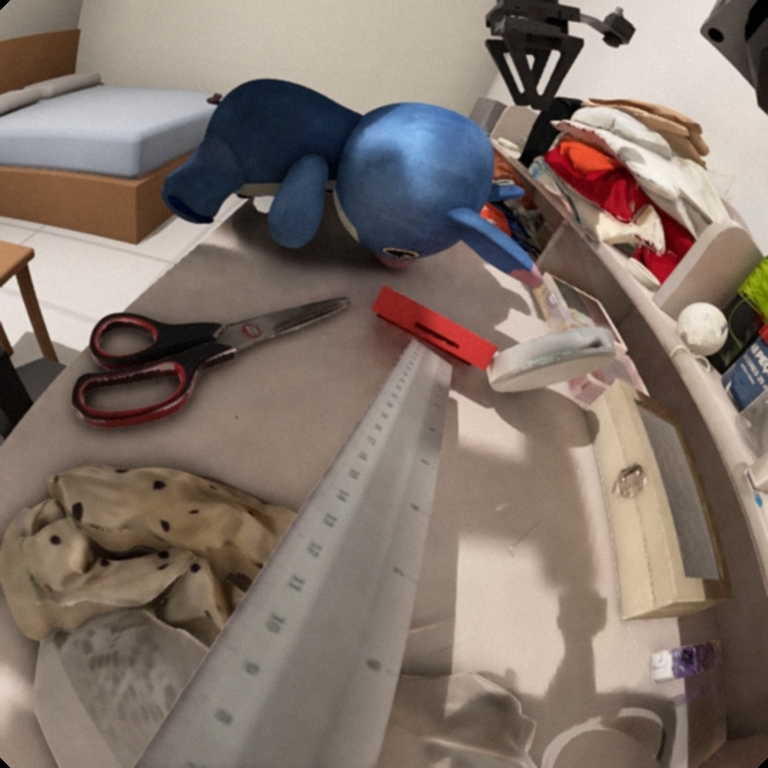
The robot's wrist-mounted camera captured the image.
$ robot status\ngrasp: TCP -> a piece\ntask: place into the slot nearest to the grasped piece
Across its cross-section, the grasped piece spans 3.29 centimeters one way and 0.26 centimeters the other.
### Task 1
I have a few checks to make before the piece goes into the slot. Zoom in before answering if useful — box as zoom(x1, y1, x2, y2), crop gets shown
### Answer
zoom(390, 300, 510, 420)
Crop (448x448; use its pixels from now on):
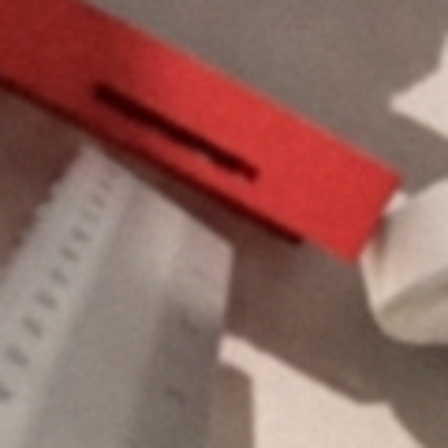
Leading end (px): (156, 199)
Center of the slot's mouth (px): (175, 133)
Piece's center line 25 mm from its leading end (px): (142, 238)
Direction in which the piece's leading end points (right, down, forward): [0.21, -0.33, 0.92]
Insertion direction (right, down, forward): [0.08, -0.18, 0.98]
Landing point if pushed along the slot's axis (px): (155, 198)
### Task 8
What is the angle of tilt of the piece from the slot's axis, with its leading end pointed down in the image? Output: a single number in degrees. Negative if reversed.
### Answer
-9
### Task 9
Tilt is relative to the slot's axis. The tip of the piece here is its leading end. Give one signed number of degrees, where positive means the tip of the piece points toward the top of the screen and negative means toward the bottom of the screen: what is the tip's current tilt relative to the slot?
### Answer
9
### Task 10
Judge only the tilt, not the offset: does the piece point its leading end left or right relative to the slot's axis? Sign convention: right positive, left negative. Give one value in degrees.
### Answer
7
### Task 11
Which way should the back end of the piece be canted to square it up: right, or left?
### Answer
It should be canted right.
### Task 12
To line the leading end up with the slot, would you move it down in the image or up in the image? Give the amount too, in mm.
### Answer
11.8 mm up
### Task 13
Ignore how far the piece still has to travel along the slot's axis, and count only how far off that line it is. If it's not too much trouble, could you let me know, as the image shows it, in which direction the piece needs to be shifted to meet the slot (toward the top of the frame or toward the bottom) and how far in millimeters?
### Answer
Toward the top of the frame, 11.8 mm
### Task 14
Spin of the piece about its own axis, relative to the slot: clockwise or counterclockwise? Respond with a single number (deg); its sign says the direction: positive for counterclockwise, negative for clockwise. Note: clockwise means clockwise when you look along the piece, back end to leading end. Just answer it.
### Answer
-7
